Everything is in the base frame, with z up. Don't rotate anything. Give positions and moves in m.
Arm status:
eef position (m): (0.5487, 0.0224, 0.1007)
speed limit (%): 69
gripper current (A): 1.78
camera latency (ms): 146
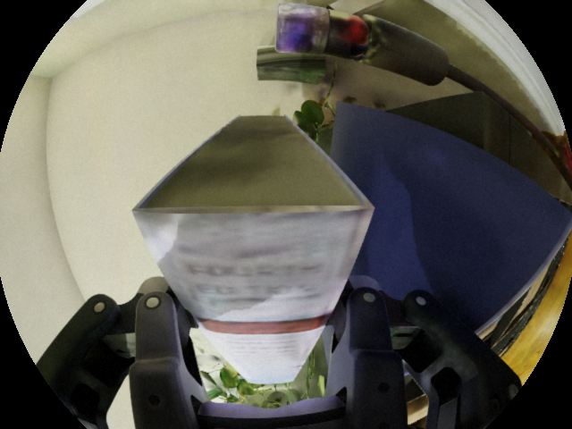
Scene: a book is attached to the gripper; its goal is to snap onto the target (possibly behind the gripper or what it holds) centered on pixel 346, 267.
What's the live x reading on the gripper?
0.5487 m

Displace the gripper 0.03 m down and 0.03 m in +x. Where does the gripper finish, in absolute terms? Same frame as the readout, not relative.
(0.5787, 0.0224, 0.0707)
